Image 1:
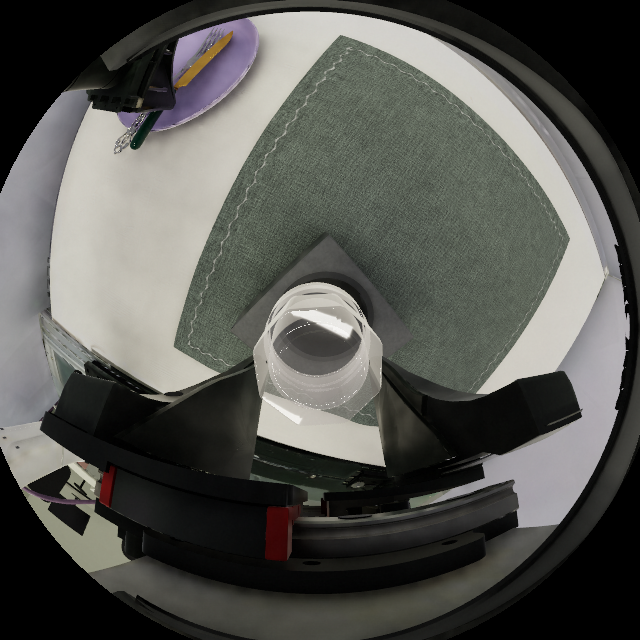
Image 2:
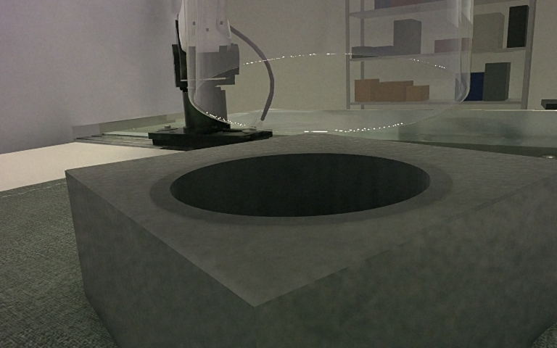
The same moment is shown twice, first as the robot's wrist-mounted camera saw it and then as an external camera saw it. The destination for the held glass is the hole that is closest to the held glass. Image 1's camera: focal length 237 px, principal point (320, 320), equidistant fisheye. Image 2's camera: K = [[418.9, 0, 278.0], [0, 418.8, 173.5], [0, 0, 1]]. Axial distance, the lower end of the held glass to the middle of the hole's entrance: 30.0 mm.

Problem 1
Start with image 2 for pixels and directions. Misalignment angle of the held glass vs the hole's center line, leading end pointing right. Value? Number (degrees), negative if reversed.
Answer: 0

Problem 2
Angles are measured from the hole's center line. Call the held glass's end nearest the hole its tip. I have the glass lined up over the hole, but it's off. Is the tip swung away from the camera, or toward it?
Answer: Away from the camera.

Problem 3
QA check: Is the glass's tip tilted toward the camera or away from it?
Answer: The tip is tilted 15° away from the camera.

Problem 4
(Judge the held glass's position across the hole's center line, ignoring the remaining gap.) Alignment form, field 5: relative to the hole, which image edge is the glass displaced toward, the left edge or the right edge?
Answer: Right edge

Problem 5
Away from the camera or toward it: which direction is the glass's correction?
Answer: Away from the camera.

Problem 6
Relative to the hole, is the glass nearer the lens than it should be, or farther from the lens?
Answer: Nearer

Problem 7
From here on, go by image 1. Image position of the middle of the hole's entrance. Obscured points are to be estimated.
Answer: (325, 320)

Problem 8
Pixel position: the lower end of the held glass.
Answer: (316, 331)

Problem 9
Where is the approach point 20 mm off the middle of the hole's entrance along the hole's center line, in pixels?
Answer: (326, 329)

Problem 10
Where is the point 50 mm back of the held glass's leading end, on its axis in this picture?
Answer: (317, 348)

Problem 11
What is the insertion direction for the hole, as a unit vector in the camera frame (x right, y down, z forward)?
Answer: [-0.04, -0.41, 0.91]

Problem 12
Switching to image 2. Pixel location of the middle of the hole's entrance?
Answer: (298, 175)

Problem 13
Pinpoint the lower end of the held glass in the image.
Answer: (324, 83)

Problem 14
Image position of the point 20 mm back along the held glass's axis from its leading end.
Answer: (323, 15)

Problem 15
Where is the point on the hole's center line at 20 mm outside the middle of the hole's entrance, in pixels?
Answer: (295, 116)

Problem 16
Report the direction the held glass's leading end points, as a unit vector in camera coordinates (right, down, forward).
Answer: [0.05, 0.88, 0.46]

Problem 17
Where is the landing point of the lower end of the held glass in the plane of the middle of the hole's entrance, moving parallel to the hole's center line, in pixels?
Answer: (326, 177)

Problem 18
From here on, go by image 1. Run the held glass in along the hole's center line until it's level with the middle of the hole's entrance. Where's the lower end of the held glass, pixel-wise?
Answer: (315, 317)

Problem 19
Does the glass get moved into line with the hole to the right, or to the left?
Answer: right

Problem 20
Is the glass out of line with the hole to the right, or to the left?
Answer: left
